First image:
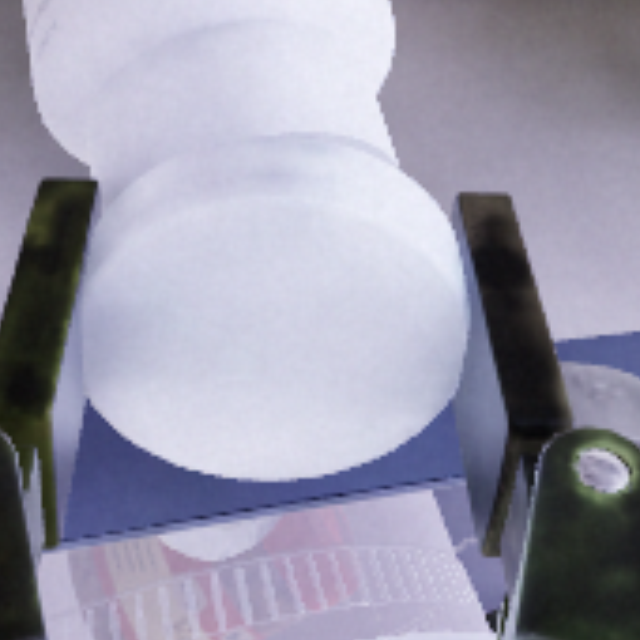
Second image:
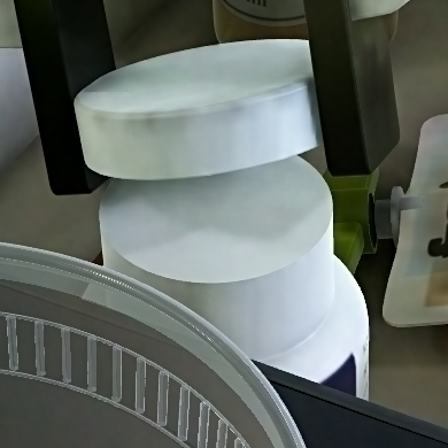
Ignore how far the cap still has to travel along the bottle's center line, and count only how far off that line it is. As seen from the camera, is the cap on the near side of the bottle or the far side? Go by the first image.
near
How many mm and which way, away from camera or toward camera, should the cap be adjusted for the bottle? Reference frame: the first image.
4.6 mm away from the camera.
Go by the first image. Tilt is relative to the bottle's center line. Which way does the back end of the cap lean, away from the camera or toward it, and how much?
Toward the camera, 20 degrees.
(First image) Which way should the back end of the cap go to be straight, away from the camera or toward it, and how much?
Away from the camera, 20 degrees.
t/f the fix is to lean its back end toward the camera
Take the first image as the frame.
false
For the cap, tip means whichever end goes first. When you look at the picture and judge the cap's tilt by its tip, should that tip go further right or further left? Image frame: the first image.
The tip should go further left.
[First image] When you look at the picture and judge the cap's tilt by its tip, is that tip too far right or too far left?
The tip is too far right.
